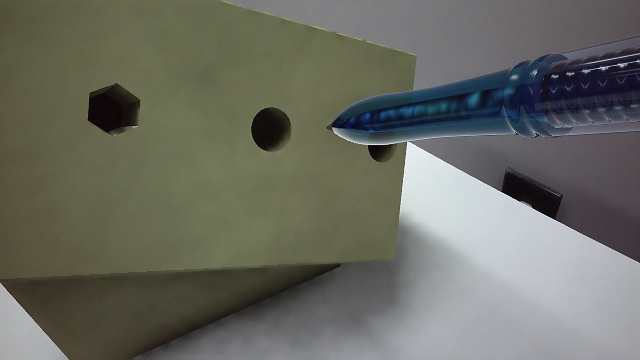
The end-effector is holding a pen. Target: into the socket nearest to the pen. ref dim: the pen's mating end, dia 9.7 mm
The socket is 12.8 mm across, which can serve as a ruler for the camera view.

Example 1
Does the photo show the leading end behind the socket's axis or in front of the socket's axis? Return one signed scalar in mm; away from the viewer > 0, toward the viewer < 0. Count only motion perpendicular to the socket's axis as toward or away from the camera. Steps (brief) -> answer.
Leading end at x=327, y=127, socket at x=272, y=129
Gap along the axis ≈ 27.3 mm
Pushed straight in, it lands at x=276, y=128
Its miss has a component of 4.8 px away from the viewer
Scale that way ≈ 3.15 px/mm
Offset = 4.8 / 3.15 = 1.5 mm
Answer: 1.5
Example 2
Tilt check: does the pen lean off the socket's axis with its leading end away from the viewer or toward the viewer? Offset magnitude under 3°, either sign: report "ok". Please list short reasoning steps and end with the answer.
Leading end at x=327, y=127
50 mm back along its center line: x=515, y=101
If it were straight, that would be at x=518, y=126
The difference has a component of 4.1 px toward the viewer
At about 4.51 px/mm, that's 4.1 / 4.51 = 0.9 mm
Its back end leans asin(0.9 / 50) = 1° that way, so its leading end points away from the viewer
Answer: ok
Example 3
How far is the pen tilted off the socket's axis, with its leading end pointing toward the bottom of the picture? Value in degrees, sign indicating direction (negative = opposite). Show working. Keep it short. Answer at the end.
Leading end at x=327, y=127
50 mm back along its center line: x=515, y=101
If it were straight, that would be at x=518, y=126
The difference has a component of 25.2 px toward the top of the picture
At about 7.33 px/mm, that's 25.2 / 7.33 = 3.4 mm
Its back end leans asin(3.4 / 50) = 4° that way, so its leading end points toward the bottom of the picture
Answer: 4
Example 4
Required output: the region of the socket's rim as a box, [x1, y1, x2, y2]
[251, 107, 291, 151]
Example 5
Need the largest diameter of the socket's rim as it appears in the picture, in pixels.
45 px
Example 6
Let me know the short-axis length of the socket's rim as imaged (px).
40 px
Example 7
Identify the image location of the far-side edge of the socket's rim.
x=291, y=129
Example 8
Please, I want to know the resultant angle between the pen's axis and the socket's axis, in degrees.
4°
